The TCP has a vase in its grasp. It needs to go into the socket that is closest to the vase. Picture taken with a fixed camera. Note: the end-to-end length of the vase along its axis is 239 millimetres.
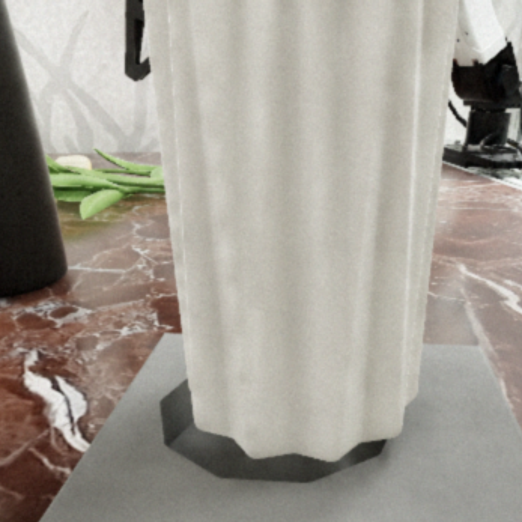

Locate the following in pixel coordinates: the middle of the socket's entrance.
[277, 407]

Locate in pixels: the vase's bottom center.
[301, 397]

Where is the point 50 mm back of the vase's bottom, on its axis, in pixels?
[301, 266]

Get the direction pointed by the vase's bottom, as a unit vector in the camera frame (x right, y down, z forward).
[0.01, 0.88, 0.47]

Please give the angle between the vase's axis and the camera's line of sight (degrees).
58.3°

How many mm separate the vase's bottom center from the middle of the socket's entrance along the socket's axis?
5 mm

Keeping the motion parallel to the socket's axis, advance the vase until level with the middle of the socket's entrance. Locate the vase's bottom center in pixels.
[301, 407]

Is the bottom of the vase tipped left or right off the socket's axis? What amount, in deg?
right, 1.0°

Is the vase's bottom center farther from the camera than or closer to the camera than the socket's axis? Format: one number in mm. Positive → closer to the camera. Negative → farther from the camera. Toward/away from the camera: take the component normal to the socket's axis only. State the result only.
0

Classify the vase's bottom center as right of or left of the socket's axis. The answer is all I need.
right

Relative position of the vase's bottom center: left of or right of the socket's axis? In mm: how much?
right, 9 mm

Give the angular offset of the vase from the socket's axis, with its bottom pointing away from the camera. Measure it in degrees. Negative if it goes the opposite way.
0.9

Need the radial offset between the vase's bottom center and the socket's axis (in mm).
9 mm
